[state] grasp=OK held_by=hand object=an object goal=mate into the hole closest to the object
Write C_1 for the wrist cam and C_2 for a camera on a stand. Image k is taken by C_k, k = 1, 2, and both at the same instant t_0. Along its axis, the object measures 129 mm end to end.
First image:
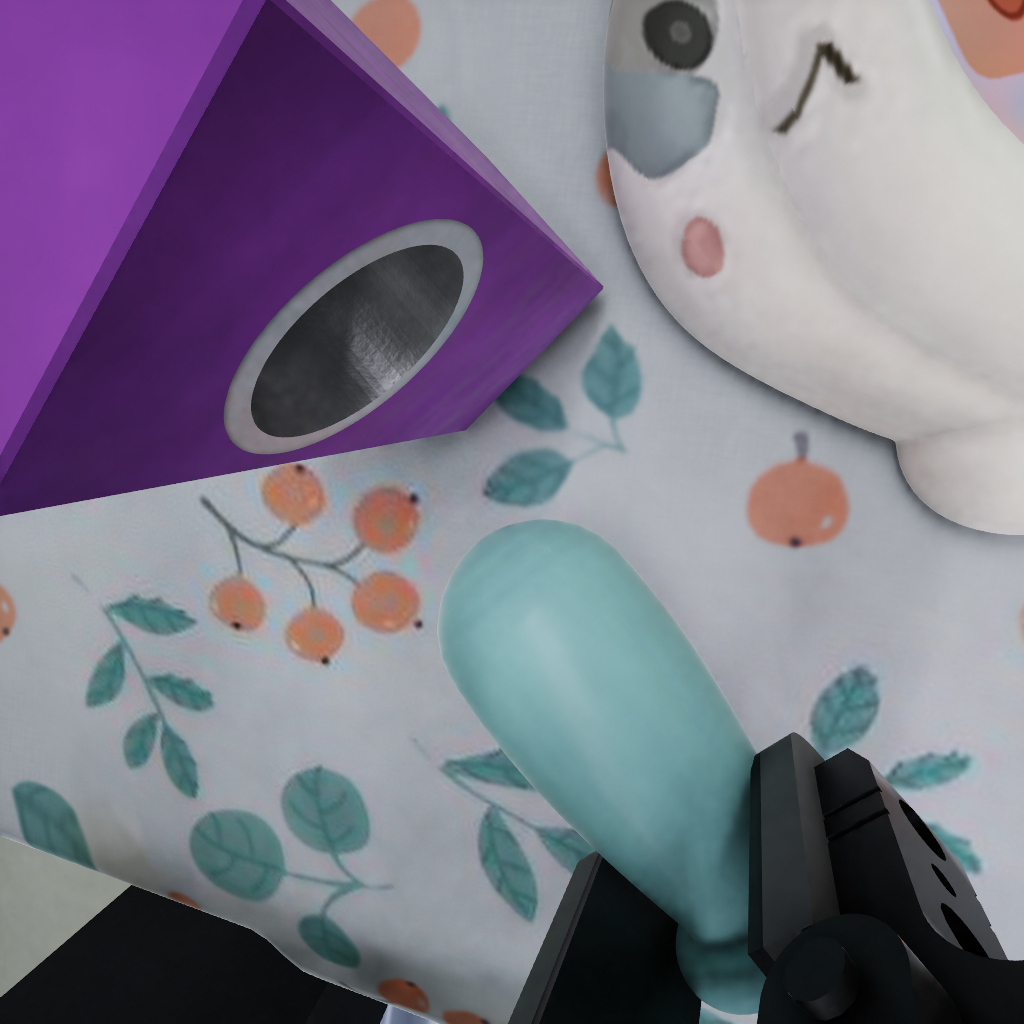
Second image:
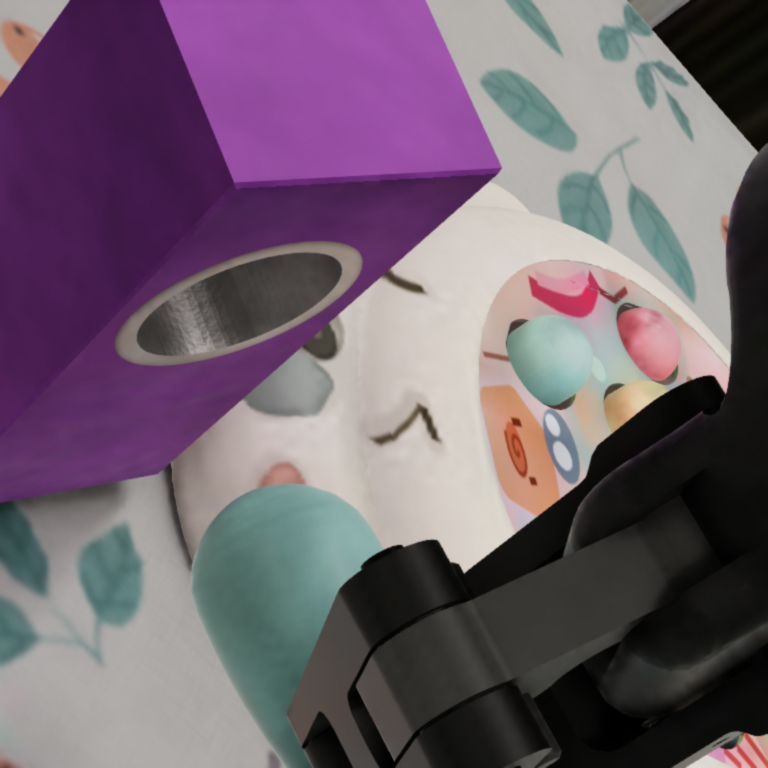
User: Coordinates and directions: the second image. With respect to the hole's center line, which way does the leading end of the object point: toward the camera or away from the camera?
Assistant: Away
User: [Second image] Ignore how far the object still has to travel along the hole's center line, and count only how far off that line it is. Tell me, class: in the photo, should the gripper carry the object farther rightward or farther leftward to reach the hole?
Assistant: It should carry it farther rightward.
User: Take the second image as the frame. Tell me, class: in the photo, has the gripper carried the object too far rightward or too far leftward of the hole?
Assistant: It has carried it too far leftward.
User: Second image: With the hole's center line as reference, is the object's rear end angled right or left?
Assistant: Right
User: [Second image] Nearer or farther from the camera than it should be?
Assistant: nearer
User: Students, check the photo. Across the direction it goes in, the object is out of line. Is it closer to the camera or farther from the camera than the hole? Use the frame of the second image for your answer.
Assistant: Closer
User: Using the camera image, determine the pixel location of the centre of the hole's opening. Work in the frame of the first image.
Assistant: (365, 350)
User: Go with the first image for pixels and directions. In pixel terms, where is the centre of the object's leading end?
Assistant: (479, 542)
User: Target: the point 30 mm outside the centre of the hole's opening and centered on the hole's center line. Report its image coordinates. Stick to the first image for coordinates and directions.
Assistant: (493, 499)
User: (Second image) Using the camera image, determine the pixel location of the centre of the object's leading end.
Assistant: (247, 497)
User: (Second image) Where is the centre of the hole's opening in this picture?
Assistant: (240, 305)
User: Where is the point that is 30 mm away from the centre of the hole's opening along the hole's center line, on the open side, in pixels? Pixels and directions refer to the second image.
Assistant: (302, 459)
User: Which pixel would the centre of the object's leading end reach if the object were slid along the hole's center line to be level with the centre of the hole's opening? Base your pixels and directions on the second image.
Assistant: (180, 327)
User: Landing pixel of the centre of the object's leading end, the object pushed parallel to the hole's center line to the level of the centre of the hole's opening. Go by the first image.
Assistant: (352, 393)
